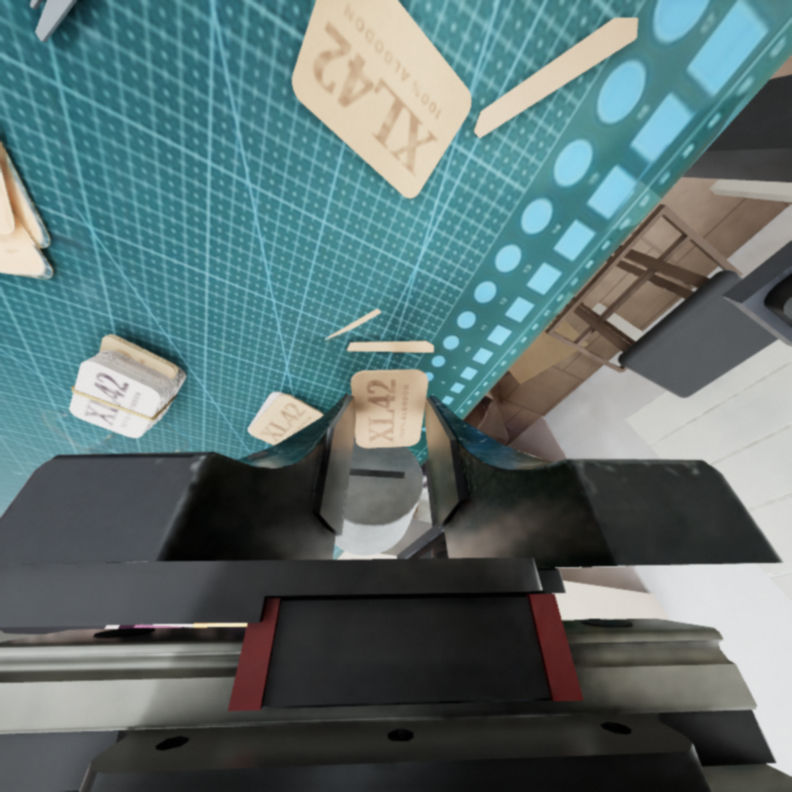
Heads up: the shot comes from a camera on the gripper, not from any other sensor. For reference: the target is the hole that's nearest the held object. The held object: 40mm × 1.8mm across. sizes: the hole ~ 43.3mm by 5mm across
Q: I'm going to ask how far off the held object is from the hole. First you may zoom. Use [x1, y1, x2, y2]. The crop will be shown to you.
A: [290, 330, 480, 520]
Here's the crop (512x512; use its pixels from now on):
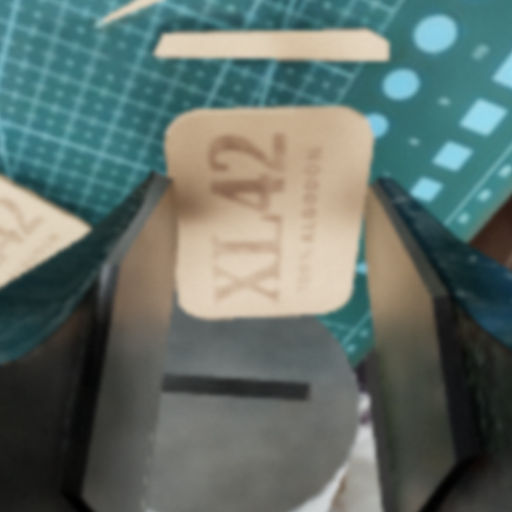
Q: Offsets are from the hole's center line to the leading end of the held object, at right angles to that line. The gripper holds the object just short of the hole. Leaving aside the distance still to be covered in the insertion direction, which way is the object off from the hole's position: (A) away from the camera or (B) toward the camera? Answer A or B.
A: A
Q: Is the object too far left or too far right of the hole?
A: right
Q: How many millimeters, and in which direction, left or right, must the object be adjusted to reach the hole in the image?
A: 6.5 mm, left
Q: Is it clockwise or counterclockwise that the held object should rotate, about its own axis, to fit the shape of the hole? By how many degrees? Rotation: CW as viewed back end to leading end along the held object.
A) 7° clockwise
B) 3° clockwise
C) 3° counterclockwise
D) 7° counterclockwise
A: B
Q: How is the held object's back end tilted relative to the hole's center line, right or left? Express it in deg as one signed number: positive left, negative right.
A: 7
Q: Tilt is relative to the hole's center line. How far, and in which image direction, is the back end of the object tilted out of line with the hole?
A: 7° to the left
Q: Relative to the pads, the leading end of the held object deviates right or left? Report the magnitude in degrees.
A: left, 1°
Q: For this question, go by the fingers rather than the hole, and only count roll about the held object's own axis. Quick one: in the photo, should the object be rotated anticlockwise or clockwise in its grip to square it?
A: It should be rotated clockwise in its grip.
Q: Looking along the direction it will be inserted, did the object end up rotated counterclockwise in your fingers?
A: Yes
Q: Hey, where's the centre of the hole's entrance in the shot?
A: [222, 386]
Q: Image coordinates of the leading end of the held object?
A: [264, 313]
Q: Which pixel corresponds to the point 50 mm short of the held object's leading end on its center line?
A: [270, 148]
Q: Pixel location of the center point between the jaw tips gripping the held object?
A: [268, 171]
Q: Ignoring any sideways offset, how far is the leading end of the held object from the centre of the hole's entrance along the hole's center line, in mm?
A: 16.6 mm
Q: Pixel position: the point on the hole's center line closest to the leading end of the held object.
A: [229, 345]
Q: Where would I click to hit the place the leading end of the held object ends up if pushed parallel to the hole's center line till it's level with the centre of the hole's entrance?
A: [256, 354]
